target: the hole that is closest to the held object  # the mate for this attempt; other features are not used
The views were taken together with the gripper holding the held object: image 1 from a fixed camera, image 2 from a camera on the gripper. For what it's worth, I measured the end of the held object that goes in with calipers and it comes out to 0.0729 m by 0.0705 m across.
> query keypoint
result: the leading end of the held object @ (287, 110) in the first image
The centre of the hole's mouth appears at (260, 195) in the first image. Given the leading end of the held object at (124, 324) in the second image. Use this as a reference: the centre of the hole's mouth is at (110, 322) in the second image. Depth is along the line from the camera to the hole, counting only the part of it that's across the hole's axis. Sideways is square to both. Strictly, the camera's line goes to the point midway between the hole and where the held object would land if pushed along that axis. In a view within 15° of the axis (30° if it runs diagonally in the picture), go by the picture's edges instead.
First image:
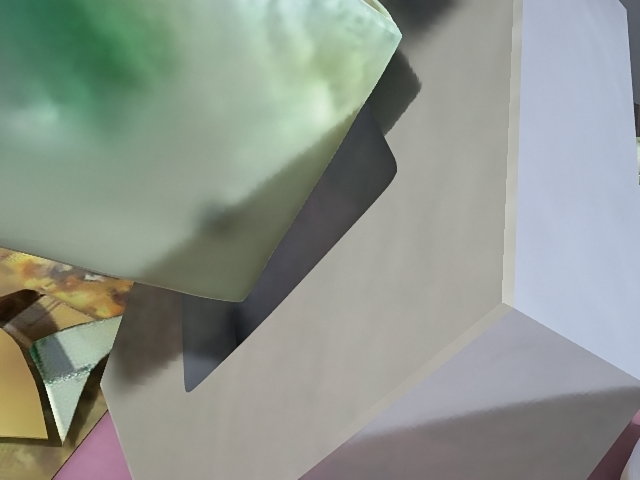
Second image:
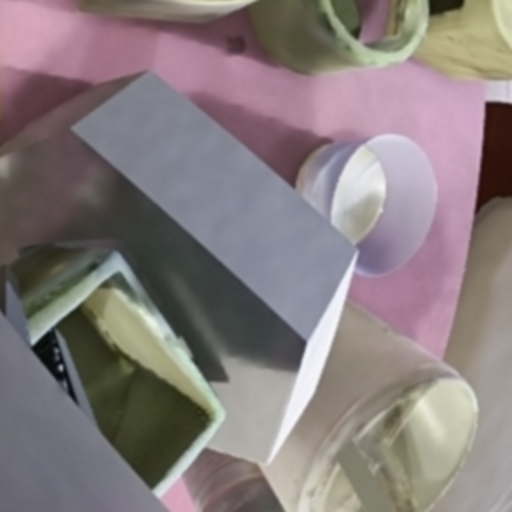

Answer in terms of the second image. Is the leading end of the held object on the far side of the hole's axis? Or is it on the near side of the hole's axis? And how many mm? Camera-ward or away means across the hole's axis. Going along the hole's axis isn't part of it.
20.8 mm to the near side
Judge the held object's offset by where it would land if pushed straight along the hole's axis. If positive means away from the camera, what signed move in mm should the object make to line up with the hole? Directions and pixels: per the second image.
+20.8 mm
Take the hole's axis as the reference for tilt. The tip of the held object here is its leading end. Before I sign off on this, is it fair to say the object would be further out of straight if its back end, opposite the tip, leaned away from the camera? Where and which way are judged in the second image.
Yes
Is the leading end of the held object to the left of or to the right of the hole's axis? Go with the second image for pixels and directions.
Right
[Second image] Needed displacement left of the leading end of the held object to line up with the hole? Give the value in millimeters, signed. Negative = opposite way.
4.1
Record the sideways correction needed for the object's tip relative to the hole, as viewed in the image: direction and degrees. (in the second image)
Left, 3°
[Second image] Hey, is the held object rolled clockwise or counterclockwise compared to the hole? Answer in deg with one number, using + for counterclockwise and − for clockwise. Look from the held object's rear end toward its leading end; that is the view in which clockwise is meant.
3
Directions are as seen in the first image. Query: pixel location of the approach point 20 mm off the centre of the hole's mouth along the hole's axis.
(191, 157)
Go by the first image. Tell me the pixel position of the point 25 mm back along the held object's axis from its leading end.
(189, 68)
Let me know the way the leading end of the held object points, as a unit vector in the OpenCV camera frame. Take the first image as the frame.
[0.84, 0.28, 0.46]
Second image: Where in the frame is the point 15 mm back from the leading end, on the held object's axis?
(92, 353)
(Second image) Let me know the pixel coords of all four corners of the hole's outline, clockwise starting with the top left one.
(11, 245), (121, 236), (223, 407), (102, 376)
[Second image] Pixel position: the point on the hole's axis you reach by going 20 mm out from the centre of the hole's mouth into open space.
(74, 358)
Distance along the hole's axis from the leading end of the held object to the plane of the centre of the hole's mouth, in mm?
5.7 mm
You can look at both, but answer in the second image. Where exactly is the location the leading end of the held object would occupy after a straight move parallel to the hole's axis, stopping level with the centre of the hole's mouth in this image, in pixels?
(135, 312)
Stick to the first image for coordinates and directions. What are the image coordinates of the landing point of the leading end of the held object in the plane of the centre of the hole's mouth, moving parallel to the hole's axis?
(305, 122)
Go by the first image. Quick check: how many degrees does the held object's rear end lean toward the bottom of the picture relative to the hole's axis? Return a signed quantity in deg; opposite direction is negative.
9
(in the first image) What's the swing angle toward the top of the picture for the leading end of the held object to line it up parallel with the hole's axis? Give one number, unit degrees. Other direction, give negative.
-9
